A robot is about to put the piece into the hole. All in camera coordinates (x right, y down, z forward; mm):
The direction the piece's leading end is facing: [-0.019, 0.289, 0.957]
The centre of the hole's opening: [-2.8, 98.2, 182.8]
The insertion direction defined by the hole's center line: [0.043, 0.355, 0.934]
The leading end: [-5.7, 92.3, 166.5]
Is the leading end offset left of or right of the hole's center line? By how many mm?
Left, 2.1 mm
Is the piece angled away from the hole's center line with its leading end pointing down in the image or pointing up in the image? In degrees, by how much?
Up, 4 degrees
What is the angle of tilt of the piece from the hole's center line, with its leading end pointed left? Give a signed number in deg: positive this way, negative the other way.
4
